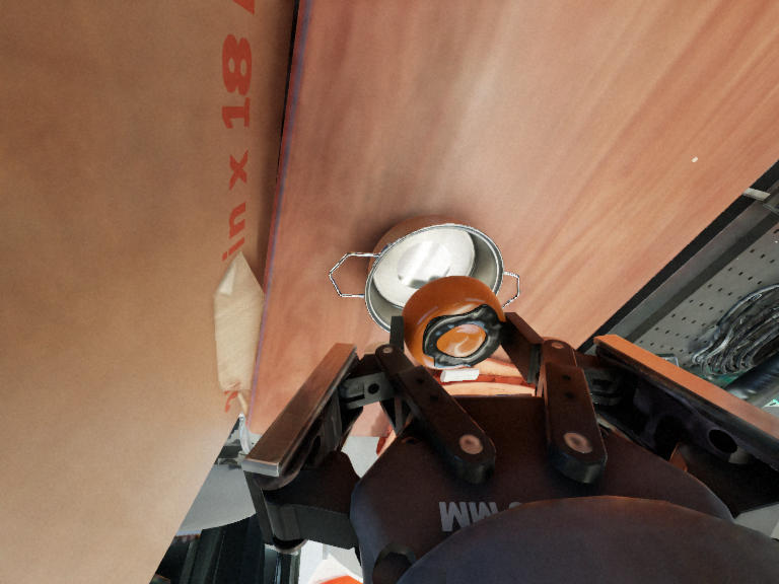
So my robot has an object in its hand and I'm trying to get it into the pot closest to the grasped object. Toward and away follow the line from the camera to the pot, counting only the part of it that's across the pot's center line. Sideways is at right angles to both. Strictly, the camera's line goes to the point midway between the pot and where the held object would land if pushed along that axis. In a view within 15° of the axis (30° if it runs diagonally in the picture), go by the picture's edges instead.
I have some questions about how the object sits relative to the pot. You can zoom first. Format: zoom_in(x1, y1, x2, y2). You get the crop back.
zoom_in(300, 170, 530, 400)
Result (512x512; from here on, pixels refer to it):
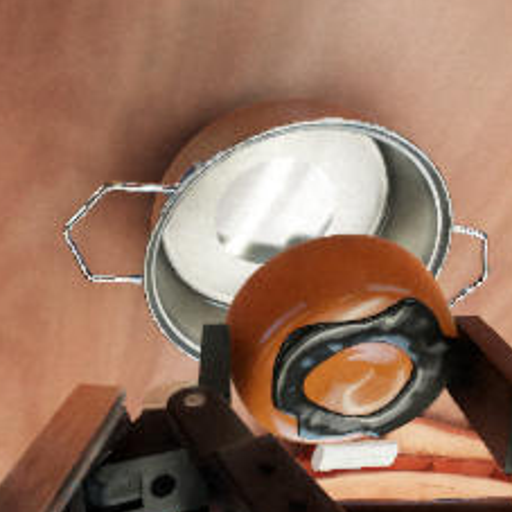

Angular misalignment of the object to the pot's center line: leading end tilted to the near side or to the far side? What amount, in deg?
1° to the far side

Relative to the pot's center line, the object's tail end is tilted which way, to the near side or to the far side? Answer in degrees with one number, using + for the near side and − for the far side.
1

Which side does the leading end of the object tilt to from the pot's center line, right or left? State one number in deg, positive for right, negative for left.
0
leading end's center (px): (323, 314)
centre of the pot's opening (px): (300, 267)
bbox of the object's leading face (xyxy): [224, 230, 421, 384]
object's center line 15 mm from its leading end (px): (340, 351)
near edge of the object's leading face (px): (290, 243)
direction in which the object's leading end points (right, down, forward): [-0.15, -0.60, 0.79]
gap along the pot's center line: 22.6 mm
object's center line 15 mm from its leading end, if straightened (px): (340, 352)
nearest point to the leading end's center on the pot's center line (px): (322, 315)
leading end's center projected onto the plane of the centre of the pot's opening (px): (301, 267)
